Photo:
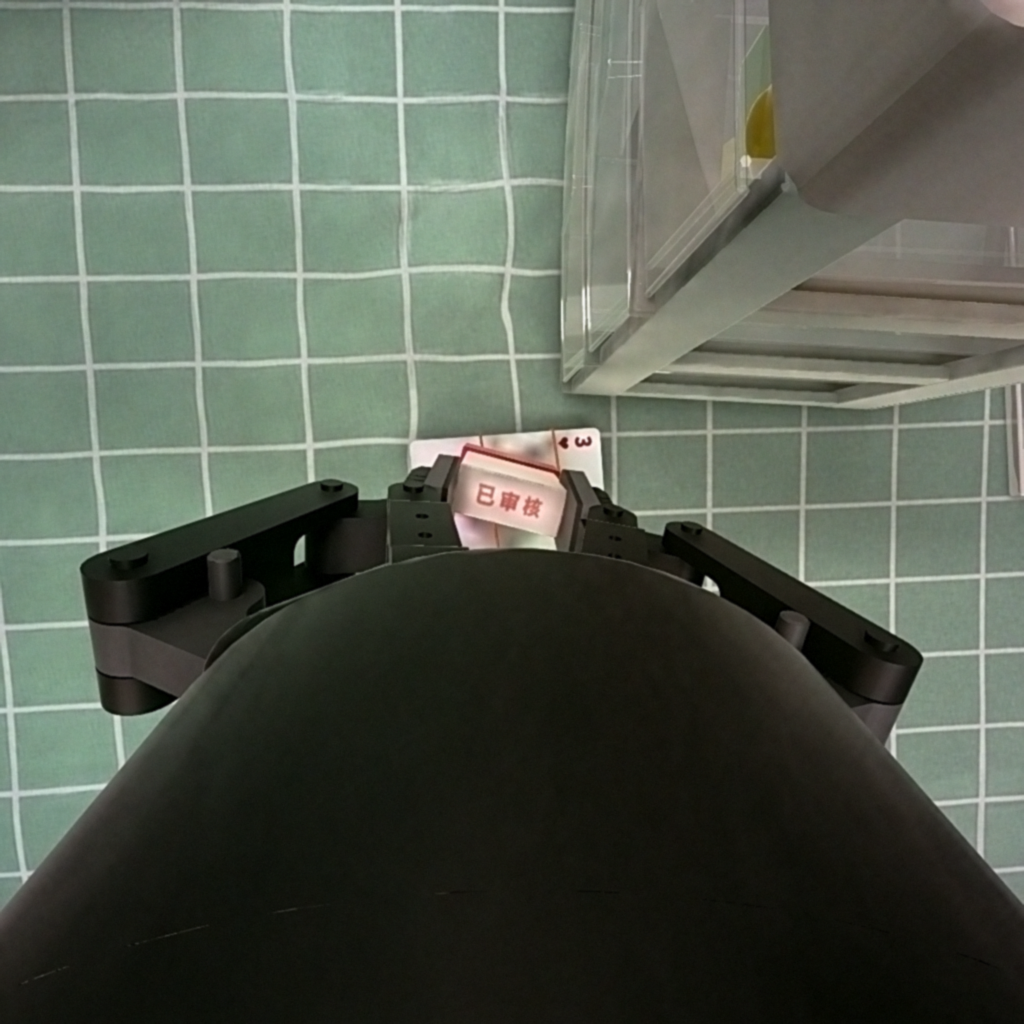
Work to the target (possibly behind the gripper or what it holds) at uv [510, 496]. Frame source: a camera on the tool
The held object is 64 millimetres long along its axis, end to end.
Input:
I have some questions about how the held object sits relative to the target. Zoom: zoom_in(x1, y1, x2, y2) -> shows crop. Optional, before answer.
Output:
zoom_in(340, 300, 700, 660)
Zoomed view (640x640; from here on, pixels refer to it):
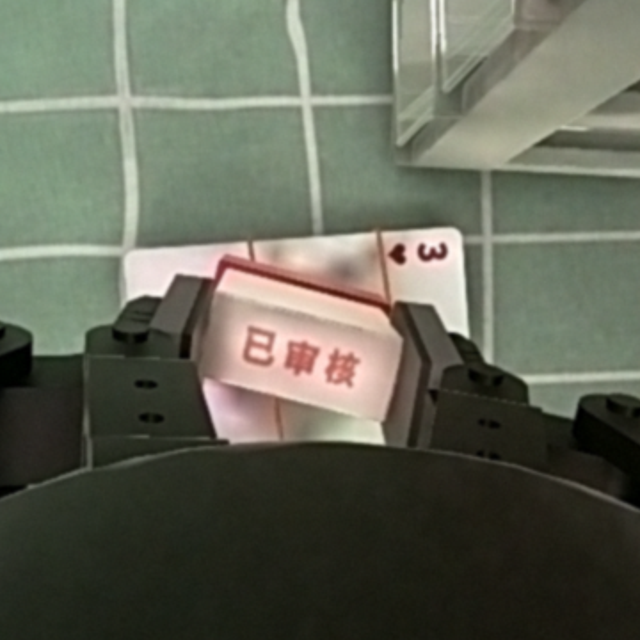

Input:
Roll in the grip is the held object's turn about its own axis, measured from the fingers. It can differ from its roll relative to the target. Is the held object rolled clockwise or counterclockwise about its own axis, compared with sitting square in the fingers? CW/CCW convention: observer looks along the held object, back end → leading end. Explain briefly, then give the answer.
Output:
Across its leading end, its midline runs from (214, 290) to (371, 331)
Square in the fingers, that would run from (212, 301) to (373, 320)
So it's rolled about 8° clockwise
Final answer: Clockwise

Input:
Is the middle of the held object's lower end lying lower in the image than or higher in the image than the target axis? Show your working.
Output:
Leading end at (293, 310), target at (302, 350)
Gap along the axis ≈ 17.3 mm
Pushed straight on, it lands at (290, 311)
Its miss has a component of 38.9 px up in the image
Scale that way ≈ 4.01 px/mm
Offset = 38.9 / 4.01 = 9.7 mm
Final answer: Higher

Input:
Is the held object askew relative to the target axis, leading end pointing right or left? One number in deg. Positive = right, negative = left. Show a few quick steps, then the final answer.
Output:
Leading end at (293, 310)
50 mm back along its center line: (299, 344)
If it were straight, that would be at (305, 309)
The difference has a component of 5.8 px left
At about 5.54 px/mm, that's 5.8 / 5.54 = 1.0 mm
Its back end leans asin(1.0 / 50) = 1° that way, so its leading end points right
Final answer: 1

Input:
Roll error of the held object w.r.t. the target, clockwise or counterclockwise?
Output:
Clockwise

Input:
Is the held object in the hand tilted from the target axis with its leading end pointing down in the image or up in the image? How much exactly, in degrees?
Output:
Up, 7°

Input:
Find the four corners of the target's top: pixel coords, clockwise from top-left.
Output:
(121, 247), (461, 221), (477, 449), (143, 479)

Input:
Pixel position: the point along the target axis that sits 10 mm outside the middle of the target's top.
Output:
(304, 351)

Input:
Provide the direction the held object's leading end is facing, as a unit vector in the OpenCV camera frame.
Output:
[-0.03, -0.19, 0.98]

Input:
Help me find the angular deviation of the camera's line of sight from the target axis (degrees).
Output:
4°

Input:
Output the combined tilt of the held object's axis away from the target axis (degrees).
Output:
7°
